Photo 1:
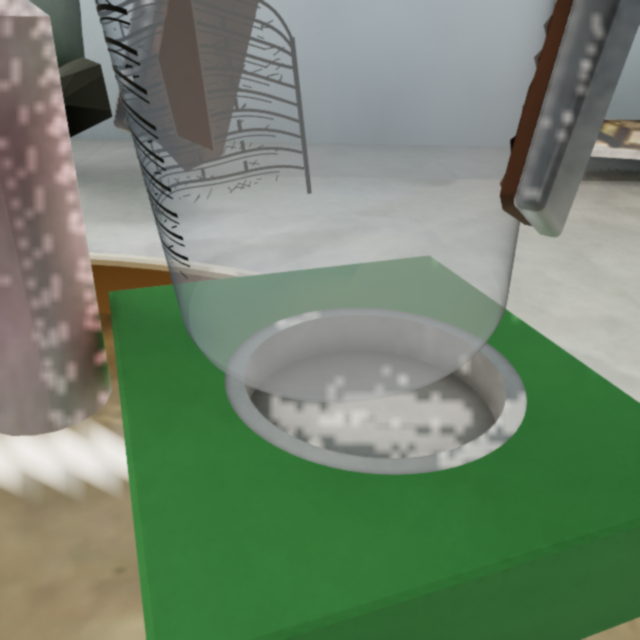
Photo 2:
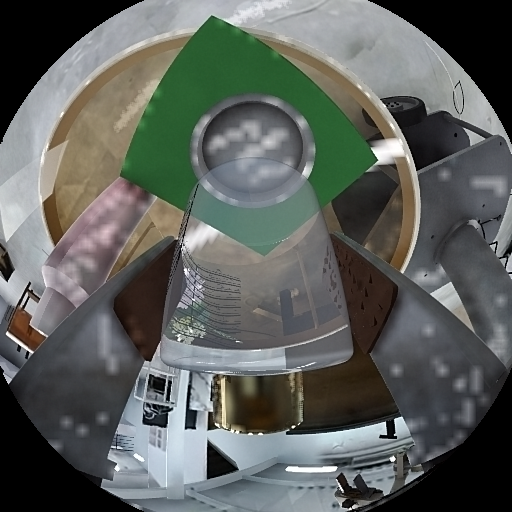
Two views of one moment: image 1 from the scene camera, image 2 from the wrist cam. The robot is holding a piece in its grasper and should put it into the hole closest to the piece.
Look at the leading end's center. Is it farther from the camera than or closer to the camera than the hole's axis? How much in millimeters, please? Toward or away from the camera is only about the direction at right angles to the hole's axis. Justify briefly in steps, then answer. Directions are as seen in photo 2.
Photo 2: leading end at [253, 210], hole at [252, 155]
Photo 1: leading end at [342, 293], hole at [373, 372]
Let g be the gap along the axis, d the offset away from photo 2's camera, and s the offset to the right in photo 2
s ≈ 1.1 mm
In photo 2 it looks 28.4 mm out along the axis: 0.28 g + 0.96 d - 0.02 s = 28.4
In photo 1 it looks 15.9 mm out along the axis: 0.85 g - 0.48 d - 0.23 s = 15.9
Solving: g = 30.7 mm, d = 20.7 mm
So: Farther, 20.7 mm
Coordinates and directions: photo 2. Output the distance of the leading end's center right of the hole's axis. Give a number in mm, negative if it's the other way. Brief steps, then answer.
Leading end at [253, 210], hole at [252, 155]
Gap along the axis ≈ 30.8 mm
Pushed straight in, it lands at [253, 185]
Its miss has a component of 1.7 px right
Scale that way ≈ 1.6 px/mm
Offset = 1.7 / 1.6 = 1.1 mm
So: 1.1
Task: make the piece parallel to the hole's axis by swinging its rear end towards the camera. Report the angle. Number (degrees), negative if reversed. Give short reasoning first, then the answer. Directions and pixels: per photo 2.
If it were straight, the piece would be seen about 33° from end-on
It's seen about 45° from end-on
Its rear end leans 45 - 33 = 12° farther from the camera, so its leading end points closer to the camera
So: 12
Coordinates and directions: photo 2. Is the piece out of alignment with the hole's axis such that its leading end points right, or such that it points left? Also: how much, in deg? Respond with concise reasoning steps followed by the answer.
Leading end at [253, 210]
50 mm back along its center line: [255, 305]
If it were straight, that would be at [252, 292]
The difference has a component of 3.3 px right
At about 2.78 px/mm, that's 3.3 / 2.78 = 1.2 mm
Its rear end leans asin(1.2 / 50) = 1° that way, so its leading end points left
So: Left, 1°
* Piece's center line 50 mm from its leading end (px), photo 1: [327, 39]
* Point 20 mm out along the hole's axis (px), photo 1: [378, 304]
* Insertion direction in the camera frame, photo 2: [-0.01, -0.72, 0.69]
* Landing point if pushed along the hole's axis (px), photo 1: [336, 412]
